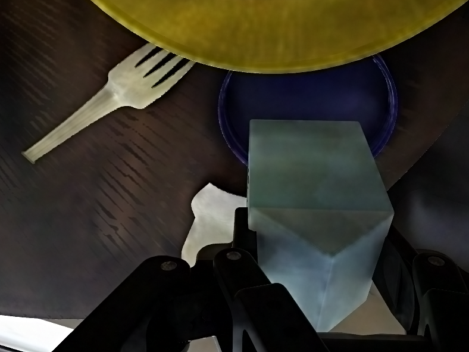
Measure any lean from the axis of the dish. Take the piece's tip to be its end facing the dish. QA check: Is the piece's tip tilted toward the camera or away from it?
The tip is tilted 3° toward the camera.
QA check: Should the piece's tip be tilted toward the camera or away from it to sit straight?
The tip should be tilted 3° away from the camera.
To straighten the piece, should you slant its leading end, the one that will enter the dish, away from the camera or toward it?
away
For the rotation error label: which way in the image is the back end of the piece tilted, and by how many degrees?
Right, 6°
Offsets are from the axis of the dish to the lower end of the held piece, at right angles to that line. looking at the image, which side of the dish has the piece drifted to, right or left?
left
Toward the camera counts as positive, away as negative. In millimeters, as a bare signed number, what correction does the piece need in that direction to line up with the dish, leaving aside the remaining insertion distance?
9.0
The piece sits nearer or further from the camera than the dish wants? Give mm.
Further, 9.0 mm.
